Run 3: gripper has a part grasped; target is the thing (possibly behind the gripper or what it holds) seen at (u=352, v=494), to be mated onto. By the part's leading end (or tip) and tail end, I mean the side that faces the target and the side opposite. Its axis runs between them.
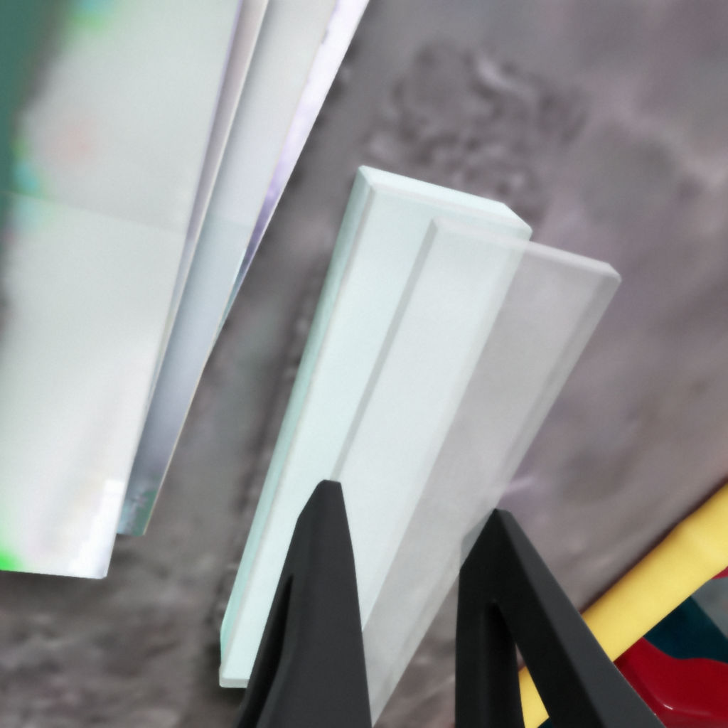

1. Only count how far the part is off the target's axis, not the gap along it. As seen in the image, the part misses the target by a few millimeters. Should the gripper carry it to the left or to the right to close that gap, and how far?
To the left, 5.1 mm
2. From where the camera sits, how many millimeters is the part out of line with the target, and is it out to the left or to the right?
5.1 mm, to the right
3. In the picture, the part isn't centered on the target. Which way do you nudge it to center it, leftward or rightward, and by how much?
Leftward, 5.1 mm
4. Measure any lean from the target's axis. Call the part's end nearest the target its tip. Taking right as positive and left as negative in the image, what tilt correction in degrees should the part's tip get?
-4°
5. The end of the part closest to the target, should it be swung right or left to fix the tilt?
It should be swung left.
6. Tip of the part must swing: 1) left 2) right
1
